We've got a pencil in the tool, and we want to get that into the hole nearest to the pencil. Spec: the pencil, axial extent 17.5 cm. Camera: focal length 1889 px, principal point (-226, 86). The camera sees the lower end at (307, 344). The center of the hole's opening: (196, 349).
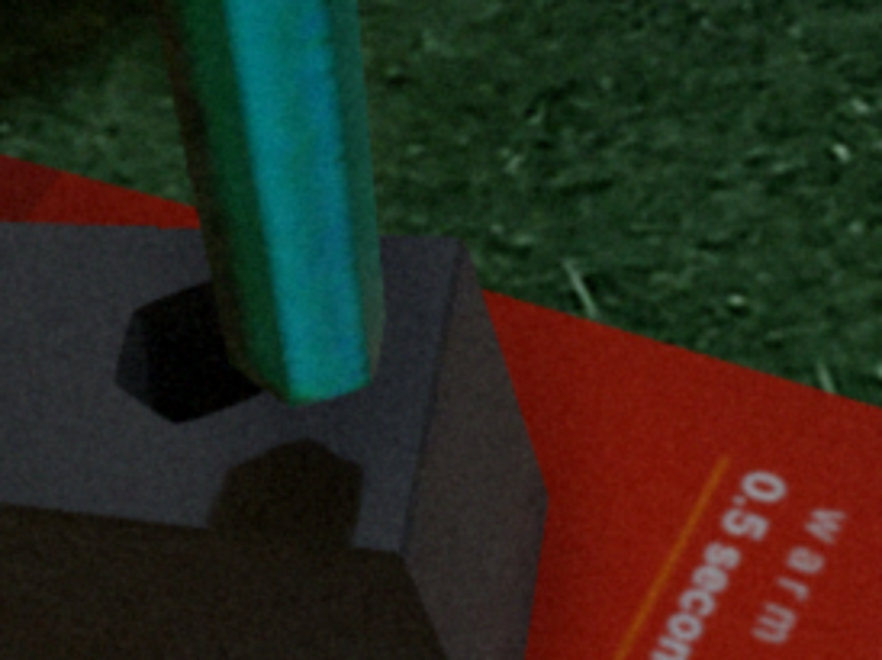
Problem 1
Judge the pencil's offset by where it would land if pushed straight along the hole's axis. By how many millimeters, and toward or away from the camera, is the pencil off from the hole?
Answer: 8.0 mm toward the camera.
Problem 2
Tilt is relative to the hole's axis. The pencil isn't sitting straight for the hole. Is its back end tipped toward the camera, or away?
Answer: Toward
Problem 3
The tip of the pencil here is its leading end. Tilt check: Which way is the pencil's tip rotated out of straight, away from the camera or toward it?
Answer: The tip is rotated 7° away from the camera.
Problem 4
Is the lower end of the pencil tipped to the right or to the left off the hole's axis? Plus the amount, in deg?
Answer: 7° left
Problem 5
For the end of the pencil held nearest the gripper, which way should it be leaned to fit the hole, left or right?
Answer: left
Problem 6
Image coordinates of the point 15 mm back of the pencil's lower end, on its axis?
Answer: (280, 166)
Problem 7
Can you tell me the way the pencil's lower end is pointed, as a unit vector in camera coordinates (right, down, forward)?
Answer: [0.29, 0.61, 0.74]
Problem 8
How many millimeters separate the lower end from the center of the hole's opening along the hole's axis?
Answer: 7.3 mm
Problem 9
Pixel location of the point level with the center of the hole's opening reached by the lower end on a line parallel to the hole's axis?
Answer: (343, 424)
